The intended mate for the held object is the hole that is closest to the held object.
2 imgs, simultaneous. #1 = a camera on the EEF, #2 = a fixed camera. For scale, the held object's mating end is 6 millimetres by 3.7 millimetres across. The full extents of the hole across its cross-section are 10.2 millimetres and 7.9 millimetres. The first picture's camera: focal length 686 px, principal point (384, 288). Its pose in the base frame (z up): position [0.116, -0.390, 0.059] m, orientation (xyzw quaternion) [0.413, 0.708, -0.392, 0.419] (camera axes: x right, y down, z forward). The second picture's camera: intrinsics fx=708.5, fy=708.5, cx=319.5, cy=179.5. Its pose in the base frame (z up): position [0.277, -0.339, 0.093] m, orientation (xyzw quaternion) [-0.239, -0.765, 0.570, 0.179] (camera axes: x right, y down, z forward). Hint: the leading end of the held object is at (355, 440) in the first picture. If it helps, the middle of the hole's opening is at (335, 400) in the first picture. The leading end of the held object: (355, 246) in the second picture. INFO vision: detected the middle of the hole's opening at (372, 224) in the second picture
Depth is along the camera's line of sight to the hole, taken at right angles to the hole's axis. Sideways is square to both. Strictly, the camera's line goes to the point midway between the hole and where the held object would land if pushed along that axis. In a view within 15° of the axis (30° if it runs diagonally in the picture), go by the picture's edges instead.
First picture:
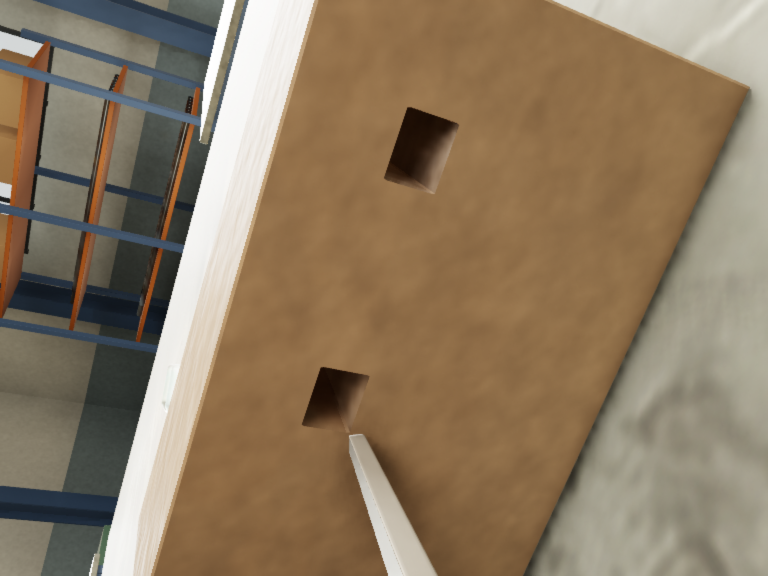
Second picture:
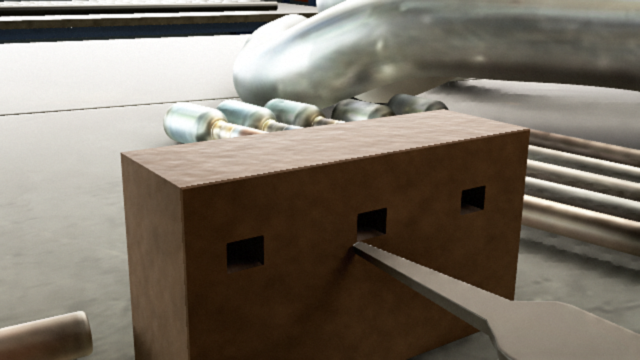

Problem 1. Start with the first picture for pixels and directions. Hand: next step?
Turn the held object 17.3 degrees clockwise, as seen from its tail end. Shift the held object 7.7 mm to the near side. Then push it straight in.
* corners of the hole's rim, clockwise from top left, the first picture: (321, 366), (370, 375), (349, 433), (301, 425)
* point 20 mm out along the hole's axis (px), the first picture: (366, 480)
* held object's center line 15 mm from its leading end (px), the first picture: (380, 500)
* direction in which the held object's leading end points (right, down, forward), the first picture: [-0.26, -0.34, 0.90]
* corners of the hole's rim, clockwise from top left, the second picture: (357, 214), (386, 207), (385, 234), (356, 241)
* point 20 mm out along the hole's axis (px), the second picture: (422, 247)
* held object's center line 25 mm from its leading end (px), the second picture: (419, 278)
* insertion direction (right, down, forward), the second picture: [-0.57, -0.24, 0.79]
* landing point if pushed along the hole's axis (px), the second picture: (354, 245)
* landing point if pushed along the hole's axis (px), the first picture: (354, 438)
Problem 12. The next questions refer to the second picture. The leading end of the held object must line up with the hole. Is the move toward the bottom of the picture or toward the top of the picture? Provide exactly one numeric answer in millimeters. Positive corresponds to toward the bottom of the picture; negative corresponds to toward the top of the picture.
-7.3
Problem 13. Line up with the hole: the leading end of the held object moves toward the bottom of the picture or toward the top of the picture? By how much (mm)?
7.3 mm up
